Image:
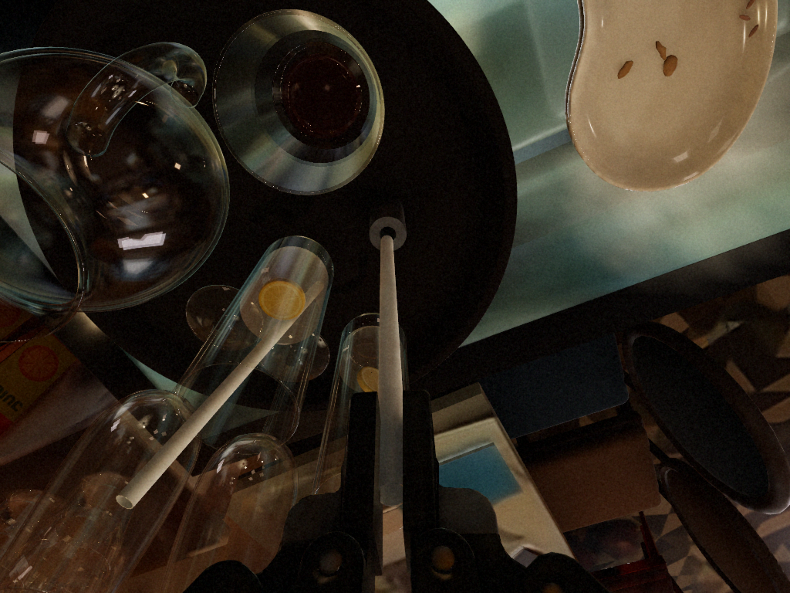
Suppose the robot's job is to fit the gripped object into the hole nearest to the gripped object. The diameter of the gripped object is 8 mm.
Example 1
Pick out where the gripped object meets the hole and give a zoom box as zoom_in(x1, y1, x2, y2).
zoom_in(340, 190, 440, 290)
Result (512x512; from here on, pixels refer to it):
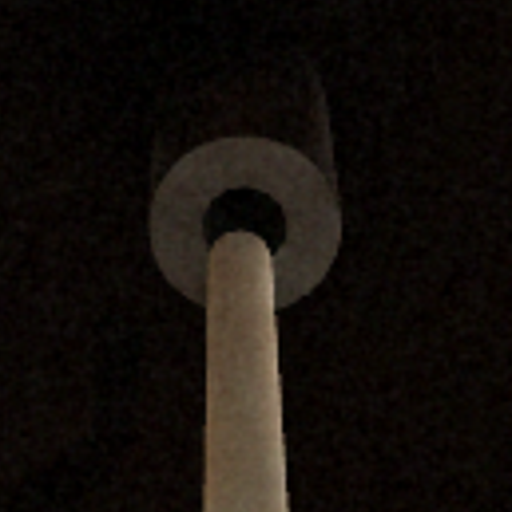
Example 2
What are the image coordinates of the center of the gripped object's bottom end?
(239,260)
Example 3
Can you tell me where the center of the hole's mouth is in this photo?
(244,227)
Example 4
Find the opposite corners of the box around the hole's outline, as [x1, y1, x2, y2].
[202, 187, 286, 266]
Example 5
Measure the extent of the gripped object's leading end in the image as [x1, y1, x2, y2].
[208, 231, 270, 289]
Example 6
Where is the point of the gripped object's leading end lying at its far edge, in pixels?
(240,290)
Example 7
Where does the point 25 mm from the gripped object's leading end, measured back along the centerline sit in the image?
(241,324)
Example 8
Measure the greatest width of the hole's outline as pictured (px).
86
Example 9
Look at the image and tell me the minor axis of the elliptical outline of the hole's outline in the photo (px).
79
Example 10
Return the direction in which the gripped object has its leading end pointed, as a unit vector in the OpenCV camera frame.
[-0.02, -0.42, 0.91]
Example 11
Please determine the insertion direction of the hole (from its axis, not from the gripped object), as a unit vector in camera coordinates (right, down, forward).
[-0.02, -0.48, 0.88]
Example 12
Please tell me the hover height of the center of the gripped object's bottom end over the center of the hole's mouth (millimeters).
8
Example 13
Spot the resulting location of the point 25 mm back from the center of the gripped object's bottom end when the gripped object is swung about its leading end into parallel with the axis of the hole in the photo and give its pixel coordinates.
(241,339)
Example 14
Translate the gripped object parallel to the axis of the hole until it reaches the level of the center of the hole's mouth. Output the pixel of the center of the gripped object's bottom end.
(239,237)
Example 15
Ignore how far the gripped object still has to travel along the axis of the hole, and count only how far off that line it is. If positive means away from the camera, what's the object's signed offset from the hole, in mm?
+1 mm
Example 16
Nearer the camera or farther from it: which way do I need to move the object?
Nearer the camera.
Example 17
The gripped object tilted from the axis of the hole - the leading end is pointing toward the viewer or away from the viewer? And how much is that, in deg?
4 degrees away
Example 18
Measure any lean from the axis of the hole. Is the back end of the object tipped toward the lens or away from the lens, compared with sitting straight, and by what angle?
Toward the lens, 4°
